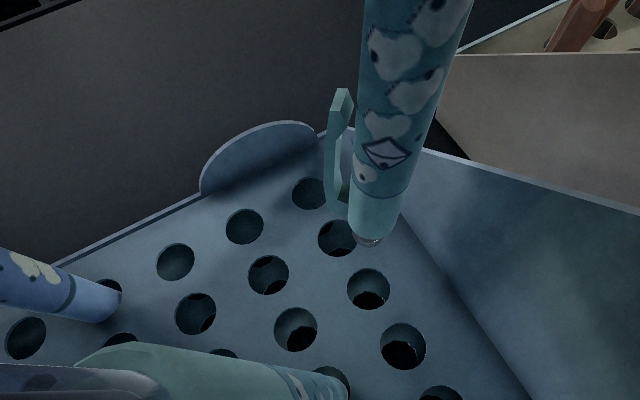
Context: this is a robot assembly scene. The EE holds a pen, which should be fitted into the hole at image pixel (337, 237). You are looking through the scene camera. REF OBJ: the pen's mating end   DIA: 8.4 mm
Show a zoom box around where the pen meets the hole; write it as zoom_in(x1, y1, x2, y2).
zoom_in(270, 130, 460, 320)
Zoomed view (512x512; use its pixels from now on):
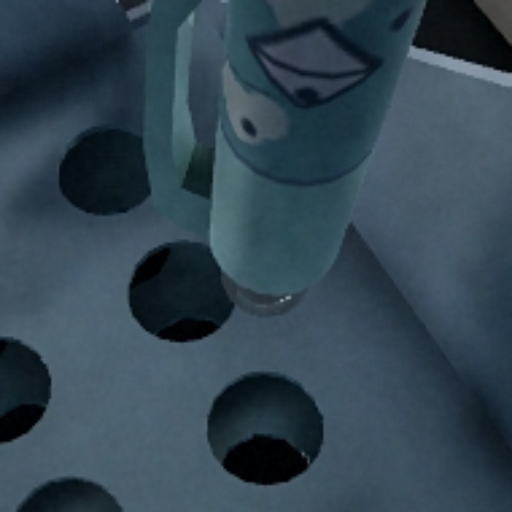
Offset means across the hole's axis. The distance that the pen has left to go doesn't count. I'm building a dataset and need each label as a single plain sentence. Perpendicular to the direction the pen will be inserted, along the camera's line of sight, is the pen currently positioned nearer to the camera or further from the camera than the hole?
It is positioned nearer to the camera.
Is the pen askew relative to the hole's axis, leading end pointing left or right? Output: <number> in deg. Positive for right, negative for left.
-3
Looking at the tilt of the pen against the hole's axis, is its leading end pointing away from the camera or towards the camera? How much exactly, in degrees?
6 deg away
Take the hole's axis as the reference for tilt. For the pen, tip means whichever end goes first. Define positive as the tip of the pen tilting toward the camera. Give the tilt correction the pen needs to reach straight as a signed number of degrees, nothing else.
6
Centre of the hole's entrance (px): [182, 290]
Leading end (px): [264, 280]
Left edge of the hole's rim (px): [126, 292]
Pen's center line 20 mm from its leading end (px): [281, 202]
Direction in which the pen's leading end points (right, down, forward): [0.03, 0.38, 0.92]
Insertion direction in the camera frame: [0.08, 0.48, 0.88]
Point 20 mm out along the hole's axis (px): [173, 202]
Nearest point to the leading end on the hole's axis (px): [177, 241]
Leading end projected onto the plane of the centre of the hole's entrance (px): [262, 327]
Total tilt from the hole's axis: 7 deg
